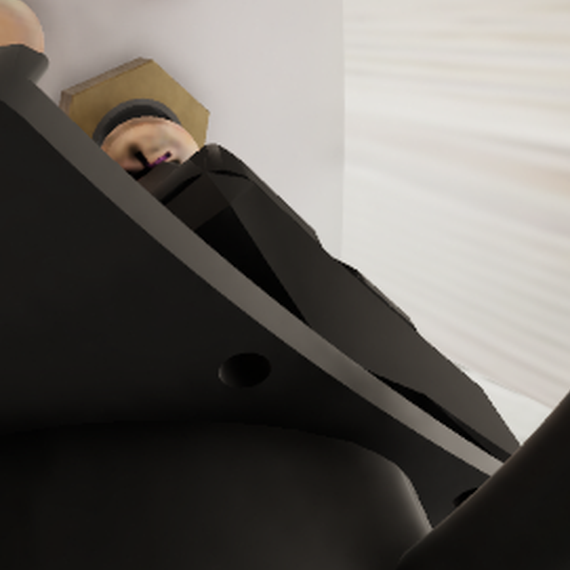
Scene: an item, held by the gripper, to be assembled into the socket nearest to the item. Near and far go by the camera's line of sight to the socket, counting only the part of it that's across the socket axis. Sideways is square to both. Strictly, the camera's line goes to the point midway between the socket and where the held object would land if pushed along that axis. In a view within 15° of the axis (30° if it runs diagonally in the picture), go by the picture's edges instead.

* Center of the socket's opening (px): [139, 149]
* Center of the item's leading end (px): [146, 162]
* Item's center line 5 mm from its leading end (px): [149, 166]
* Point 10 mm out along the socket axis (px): [155, 156]
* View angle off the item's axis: 17°
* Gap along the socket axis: 18 mm
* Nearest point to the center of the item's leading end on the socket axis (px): [168, 162]
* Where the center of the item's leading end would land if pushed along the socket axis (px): [118, 149]

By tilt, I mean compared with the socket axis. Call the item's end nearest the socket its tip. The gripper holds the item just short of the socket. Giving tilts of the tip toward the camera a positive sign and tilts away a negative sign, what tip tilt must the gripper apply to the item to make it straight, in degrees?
+16°

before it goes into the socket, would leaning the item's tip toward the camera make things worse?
no

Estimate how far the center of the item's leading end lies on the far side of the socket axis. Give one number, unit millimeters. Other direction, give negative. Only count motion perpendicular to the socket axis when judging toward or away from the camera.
-7

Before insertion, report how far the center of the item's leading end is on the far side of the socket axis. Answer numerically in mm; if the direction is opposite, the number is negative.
-7

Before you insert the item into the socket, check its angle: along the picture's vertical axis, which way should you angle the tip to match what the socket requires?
Down

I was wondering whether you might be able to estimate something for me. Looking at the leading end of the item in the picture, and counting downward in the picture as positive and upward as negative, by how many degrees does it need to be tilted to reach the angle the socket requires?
+7°
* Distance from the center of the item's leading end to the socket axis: 7 mm
